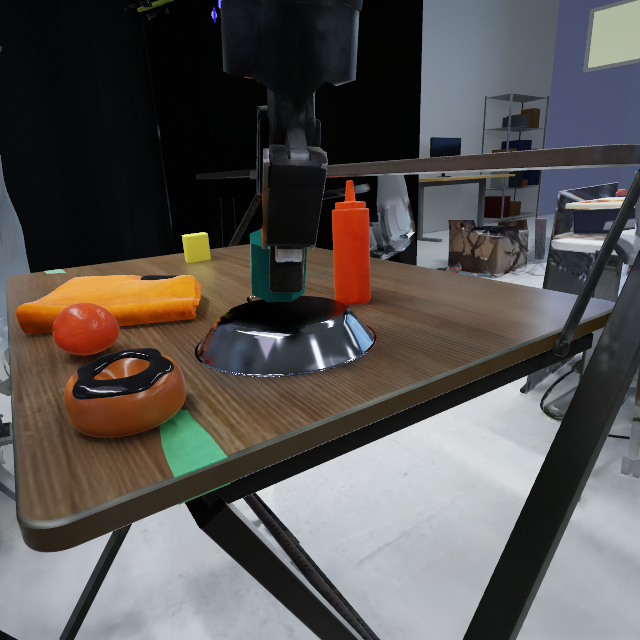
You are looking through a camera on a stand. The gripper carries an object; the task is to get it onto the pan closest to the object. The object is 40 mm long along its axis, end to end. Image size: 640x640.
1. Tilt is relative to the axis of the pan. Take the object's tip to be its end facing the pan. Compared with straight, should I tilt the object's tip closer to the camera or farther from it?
Closer to the camera.

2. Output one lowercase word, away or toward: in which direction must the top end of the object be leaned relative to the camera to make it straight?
away

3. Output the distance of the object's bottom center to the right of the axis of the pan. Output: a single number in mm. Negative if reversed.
-4.9

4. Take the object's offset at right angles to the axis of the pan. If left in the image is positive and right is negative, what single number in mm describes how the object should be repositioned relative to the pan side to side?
-4.9 mm

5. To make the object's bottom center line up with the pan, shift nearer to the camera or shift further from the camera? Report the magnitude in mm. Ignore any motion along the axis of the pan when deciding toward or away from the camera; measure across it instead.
Can't tell exactly from this view: somewhere between 1.0 mm further and 13.0 mm further. I'd look again from closer, or from another side.

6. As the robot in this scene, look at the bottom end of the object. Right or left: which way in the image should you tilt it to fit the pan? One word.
right
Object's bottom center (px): (277, 289)
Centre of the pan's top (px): (285, 310)
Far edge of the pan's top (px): (284, 295)
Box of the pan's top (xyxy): [224, 294, 346, 329]
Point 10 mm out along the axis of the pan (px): (284, 297)
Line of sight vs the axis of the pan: 73.9 deg
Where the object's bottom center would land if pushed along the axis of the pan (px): (279, 312)
